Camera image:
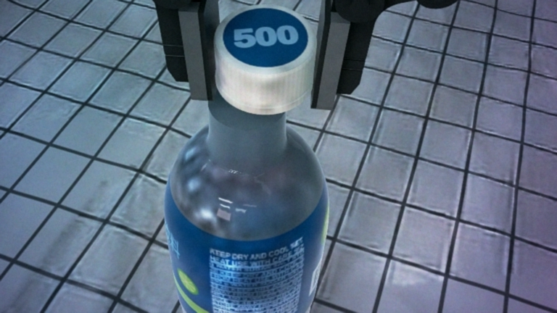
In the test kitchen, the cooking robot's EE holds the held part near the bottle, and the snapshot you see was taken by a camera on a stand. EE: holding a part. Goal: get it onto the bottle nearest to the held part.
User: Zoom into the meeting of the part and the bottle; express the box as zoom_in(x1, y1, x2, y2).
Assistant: zoom_in(160, 10, 340, 190)
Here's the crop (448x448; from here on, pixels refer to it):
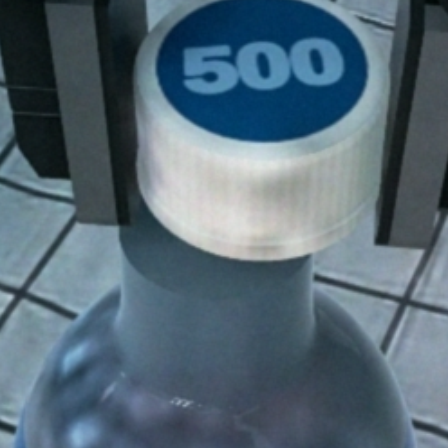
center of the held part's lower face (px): (260, 166)
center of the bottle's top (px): (217, 229)
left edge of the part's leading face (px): (136, 164)
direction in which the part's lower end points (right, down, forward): [-0.03, 0.57, 0.82]
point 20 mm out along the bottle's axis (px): (218, 103)
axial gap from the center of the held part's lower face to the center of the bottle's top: 6.3 mm
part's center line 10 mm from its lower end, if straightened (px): (262, 102)
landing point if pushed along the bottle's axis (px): (259, 203)
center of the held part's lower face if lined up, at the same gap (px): (217, 192)
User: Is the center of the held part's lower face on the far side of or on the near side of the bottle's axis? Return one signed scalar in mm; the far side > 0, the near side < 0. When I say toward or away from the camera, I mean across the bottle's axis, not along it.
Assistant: 5.1
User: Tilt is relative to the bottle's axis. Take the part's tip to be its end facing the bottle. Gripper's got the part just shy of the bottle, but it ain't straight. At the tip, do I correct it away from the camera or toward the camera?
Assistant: Toward
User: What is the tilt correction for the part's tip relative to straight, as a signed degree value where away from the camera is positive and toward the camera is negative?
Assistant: -7°
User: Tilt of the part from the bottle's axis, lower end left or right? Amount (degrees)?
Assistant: 1 degree right
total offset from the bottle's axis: 7.4 mm
